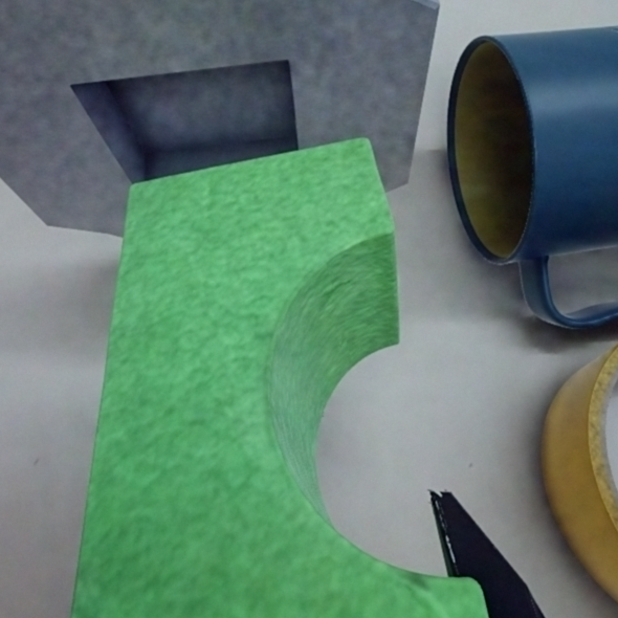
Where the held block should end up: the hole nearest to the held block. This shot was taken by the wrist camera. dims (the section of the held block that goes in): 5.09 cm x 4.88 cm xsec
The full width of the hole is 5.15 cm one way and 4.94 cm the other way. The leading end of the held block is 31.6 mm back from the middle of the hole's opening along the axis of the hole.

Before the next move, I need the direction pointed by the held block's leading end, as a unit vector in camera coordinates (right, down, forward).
[-0.11, -0.78, 0.61]
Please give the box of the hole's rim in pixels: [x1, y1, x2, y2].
[69, 59, 303, 199]
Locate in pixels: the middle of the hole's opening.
(203, 139)
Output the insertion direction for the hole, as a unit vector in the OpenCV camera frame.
[-0.10, -0.86, 0.50]
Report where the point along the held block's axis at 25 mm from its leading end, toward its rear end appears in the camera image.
(280, 321)
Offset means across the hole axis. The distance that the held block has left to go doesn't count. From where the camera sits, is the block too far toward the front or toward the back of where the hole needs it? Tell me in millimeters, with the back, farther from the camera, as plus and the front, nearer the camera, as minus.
-4.3 mm
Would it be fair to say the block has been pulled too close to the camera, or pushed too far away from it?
pulled
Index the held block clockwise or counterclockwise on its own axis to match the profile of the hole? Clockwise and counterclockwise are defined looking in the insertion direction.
clockwise
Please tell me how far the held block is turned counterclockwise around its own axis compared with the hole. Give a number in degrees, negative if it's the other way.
6
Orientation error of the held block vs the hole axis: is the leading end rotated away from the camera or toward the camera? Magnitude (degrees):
away, 8°
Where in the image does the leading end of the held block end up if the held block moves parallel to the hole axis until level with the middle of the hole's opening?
(265, 128)
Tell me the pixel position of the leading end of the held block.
(273, 228)
